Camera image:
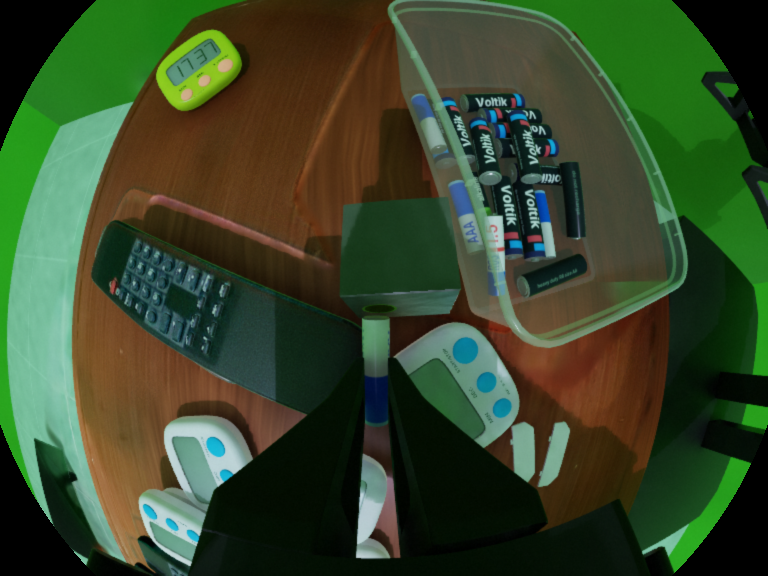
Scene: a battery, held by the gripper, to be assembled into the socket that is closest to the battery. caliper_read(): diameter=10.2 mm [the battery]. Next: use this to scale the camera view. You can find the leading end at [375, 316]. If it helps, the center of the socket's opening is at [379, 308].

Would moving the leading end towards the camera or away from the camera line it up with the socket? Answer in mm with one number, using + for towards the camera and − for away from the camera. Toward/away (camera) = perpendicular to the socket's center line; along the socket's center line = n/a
-1.9
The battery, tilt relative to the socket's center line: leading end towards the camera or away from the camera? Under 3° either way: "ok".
towards
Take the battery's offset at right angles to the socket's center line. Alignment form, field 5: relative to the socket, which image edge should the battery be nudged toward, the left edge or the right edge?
Right edge
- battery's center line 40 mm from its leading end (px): [376, 412]
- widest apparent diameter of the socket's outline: 30 px
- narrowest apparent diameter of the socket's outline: 8 px
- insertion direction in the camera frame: [-0.02, -0.95, 0.32]
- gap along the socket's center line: 3.6 mm
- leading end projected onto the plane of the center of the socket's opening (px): [375, 307]
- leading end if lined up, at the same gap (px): [379, 317]
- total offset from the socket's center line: 2.4 mm
